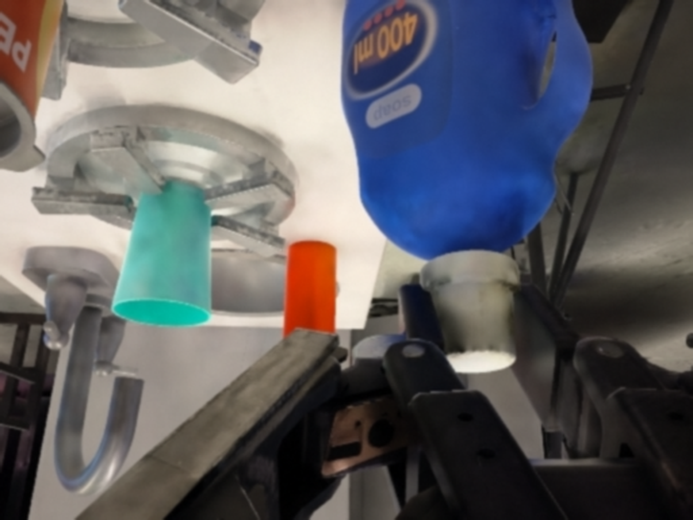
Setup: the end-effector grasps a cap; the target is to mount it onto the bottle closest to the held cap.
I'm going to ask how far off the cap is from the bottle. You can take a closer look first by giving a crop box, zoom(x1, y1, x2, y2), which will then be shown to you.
zoom(380, 150, 600, 370)
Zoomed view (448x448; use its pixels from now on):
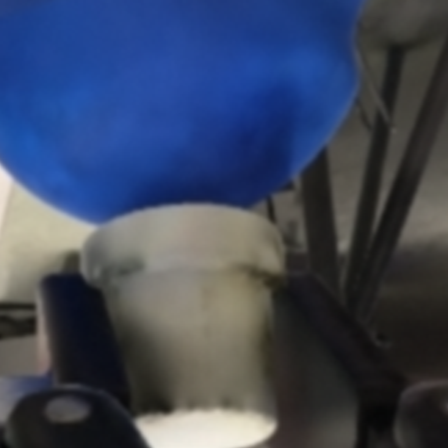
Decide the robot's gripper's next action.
Swing the cap's rear end 4° away from the camera, pivoting on its leading end. Then guide it straight on.
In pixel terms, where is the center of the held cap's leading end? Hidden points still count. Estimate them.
(179,246)
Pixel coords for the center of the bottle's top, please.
(174,219)
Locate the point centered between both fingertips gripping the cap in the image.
(173,343)
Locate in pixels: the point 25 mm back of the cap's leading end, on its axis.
(195,435)
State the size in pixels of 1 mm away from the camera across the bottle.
2.8
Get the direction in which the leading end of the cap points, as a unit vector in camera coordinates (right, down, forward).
[0.01, -0.90, 0.43]
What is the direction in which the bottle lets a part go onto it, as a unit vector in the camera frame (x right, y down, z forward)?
[0.01, -0.93, 0.37]
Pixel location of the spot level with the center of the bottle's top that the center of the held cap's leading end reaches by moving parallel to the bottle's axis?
(177,213)
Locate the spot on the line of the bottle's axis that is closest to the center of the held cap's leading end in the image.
(176,251)
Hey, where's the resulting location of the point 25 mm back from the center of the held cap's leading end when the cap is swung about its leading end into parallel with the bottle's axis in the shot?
(191,439)
